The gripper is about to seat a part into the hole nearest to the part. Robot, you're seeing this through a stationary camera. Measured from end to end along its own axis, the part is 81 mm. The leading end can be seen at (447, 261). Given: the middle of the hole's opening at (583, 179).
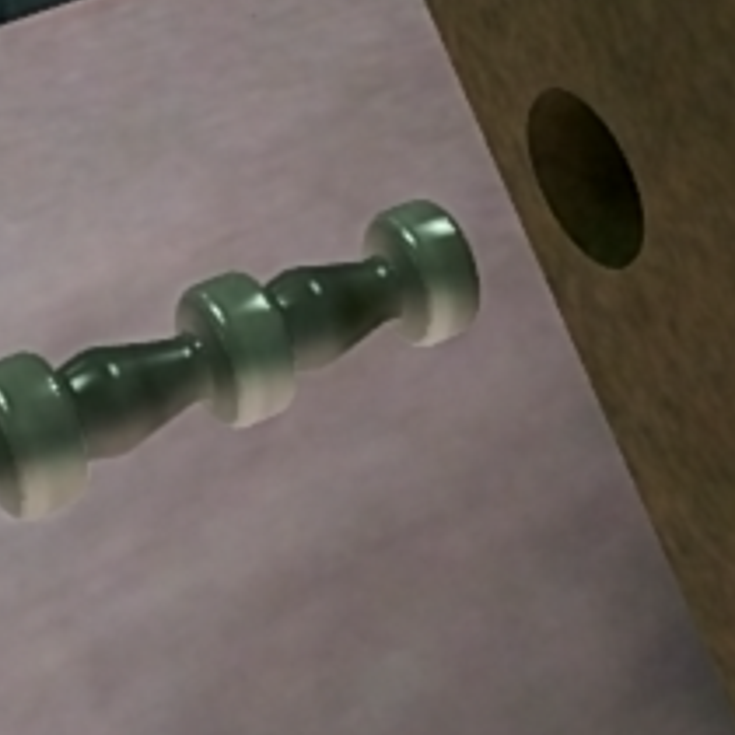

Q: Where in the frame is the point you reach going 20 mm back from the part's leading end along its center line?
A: (223, 352)
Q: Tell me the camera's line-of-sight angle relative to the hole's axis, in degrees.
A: 63
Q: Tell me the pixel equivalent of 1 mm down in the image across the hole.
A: 11.3
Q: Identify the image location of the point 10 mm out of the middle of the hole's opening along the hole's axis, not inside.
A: (489, 226)
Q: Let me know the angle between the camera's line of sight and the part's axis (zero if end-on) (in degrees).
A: 65
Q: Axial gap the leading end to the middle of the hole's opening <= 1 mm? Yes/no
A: no
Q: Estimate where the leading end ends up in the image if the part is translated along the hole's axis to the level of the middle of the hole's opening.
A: (599, 185)
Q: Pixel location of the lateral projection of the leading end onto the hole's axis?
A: (432, 254)
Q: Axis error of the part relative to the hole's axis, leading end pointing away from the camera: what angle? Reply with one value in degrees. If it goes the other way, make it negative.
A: 3
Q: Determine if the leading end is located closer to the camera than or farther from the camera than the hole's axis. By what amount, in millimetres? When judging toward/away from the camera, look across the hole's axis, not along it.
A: 2.3 mm closer
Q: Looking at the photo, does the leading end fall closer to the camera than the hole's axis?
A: yes
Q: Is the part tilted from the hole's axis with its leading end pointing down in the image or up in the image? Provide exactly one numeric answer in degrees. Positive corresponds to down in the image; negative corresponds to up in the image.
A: 4
